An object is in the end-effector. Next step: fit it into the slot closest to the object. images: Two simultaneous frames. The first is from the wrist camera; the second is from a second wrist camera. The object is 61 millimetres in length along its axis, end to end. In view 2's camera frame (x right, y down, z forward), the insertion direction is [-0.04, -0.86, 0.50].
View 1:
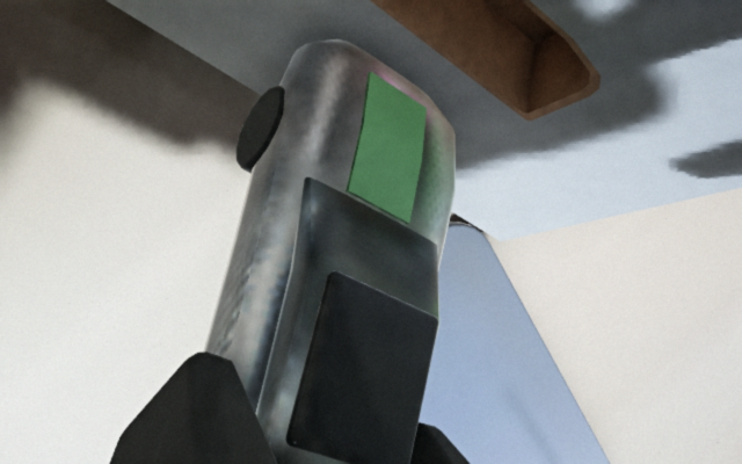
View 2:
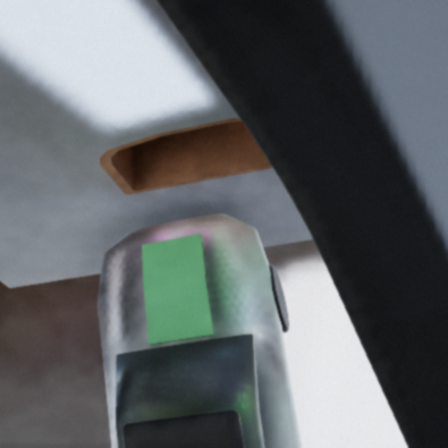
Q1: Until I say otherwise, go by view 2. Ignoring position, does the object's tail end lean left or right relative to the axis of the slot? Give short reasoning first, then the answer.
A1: Leading end at [177, 225]
20 mm back along its center line: [196, 366]
If it were straight, that would be at [190, 365]
The difference has a component of 5.1 px right
At about 7.75 px/mm, that's 5.1 / 7.75 = 0.7 mm
Its tail end leans asin(0.7 / 20) = 2° that way, so its leading end points left
Answer: Right
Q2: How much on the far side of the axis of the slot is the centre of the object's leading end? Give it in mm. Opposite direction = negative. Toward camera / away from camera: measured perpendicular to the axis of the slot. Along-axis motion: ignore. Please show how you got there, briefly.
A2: View 2: leading end at [177, 225], slot at [209, 153]
View 1: leading end at [382, 73], slot at [497, 41]
Let g be the gap along the axis, d the offset away from view 2's camera, and s the offset to the right in view 2
s ≈ -5.4 mm
In view 2 it looks 9.7 mm out along the axis: 0.86 g + 0.52 d + 0.02 s = 9.7
In view 1 it looks -12.1 mm across the axis (right is positive): -0.8 d + 0.6 s = -12.1
Solving: g = 4.7 mm, d = 11.1 mm
Answer: 11.1
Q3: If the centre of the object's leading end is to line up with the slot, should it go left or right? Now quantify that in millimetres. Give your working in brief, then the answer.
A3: Leading end at [177, 225], slot at [209, 153]
Gap along the axis ≈ 4.8 mm
Pushed straight in, it lands at [174, 196]
Its miss has a component of 39.2 px left
Scale that way ≈ 7.22 px/mm
Offset = 39.2 / 7.22 = 5.4 mm
Answer: Right, 5.4 mm
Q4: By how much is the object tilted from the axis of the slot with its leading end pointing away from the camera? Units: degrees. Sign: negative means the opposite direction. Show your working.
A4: If it were straight, the object would be seen about 64° from end-on
It's seen about 68° from end-on
Its tail end leans 68 - 64 = 4° away from the camera, so its leading end points toward the camera
Answer: -4
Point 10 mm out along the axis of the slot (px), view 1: [485, 118]
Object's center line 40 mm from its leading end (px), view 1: [292, 430]
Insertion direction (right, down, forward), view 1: [0.19, -0.90, 0.39]
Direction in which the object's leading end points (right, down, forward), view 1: [0.22, -0.92, 0.33]
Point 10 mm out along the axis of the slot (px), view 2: [218, 221]
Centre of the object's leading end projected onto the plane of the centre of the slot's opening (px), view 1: [390, 38]
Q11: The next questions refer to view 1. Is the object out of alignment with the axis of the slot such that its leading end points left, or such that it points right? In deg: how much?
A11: Right, 1 degree
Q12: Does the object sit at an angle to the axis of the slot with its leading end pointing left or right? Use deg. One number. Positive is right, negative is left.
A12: 1
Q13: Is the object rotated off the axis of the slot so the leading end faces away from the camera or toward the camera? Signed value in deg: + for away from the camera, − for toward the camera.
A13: -4
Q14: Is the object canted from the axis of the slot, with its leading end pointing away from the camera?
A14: No
